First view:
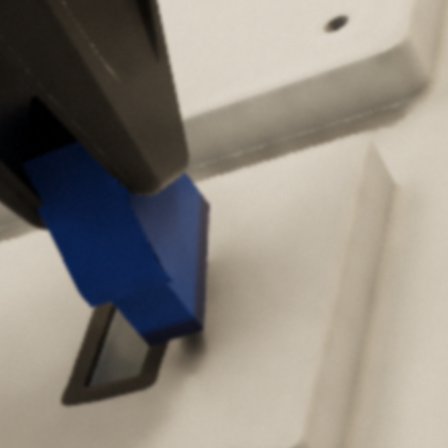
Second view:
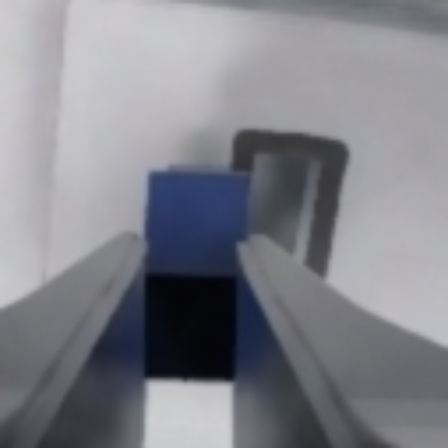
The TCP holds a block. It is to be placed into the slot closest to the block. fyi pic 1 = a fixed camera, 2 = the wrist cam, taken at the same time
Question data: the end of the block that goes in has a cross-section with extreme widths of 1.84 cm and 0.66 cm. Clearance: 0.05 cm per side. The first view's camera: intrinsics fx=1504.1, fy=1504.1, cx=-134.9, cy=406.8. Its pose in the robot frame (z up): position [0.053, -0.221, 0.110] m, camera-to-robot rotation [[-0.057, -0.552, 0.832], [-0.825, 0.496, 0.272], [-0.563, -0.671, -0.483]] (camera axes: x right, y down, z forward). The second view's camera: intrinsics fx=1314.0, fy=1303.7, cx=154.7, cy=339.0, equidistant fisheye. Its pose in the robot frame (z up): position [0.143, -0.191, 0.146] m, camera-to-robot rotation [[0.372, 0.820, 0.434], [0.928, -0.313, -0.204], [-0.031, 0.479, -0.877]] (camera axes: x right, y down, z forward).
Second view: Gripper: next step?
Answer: Tilt the block's back end 10° to the far side, pivoting on its leading end. Twist it 6° clockwise, as seen from its back end. Shift the block 8.5 mm right and 1.2 mm to the far side. Then guide it straight in.
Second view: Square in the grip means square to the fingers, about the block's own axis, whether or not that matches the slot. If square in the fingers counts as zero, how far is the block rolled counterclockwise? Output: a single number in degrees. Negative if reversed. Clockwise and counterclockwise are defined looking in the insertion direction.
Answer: 0
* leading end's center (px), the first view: (179, 274)
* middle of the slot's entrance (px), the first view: (130, 322)
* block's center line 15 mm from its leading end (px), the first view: (112, 187)
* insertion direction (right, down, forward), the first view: [0.56, 0.67, 0.48]
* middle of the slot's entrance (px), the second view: (276, 238)
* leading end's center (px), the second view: (196, 250)
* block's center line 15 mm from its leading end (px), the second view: (195, 291)
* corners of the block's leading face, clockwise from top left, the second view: (167, 164), (230, 166), (225, 333), (164, 331)
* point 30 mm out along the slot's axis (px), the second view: (293, 376)
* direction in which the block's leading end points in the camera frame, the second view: [0.04, -0.32, 0.95]
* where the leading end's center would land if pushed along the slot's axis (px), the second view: (197, 233)
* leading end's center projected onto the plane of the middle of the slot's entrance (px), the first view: (198, 302)
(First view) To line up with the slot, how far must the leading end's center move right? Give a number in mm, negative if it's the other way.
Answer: -7.4
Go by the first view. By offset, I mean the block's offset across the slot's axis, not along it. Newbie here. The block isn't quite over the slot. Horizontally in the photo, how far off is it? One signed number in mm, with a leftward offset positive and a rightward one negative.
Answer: -7.4 mm
